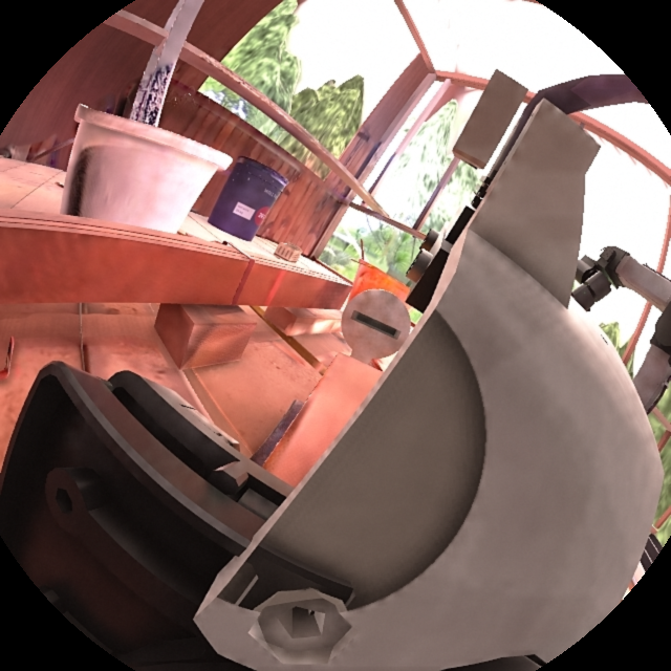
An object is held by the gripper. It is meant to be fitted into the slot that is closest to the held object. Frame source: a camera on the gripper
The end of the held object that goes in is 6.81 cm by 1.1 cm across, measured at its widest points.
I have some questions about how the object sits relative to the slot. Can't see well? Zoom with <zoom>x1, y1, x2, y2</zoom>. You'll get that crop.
<zoom>280, 300, 420, 440</zoom>
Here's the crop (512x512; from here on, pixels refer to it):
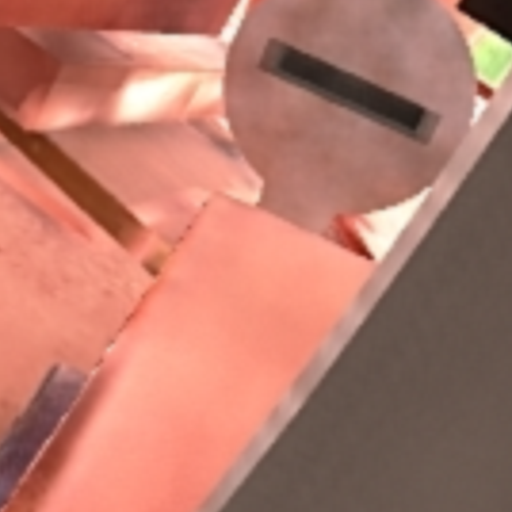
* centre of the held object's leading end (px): (323, 258)
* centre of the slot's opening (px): (349, 91)
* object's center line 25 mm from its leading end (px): (313, 298)
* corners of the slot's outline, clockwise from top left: (280, 44), (429, 111), (417, 138), (268, 71)
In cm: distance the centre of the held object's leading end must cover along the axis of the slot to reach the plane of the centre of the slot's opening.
Unclear from nearly end-on: probably 13.20 to 17.50 cm. A look from the side would help.
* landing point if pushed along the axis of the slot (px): (341, 129)
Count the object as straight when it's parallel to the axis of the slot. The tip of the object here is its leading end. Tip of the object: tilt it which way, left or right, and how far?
2.6° to the left
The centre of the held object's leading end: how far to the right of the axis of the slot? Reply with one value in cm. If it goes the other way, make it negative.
-0.28
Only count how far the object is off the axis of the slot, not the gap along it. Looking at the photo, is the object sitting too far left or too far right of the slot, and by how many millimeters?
Too far left, 2.8 mm
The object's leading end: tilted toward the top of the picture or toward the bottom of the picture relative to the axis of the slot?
up
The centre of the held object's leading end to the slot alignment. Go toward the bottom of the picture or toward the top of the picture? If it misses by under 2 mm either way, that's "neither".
up
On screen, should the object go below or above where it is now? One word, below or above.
above
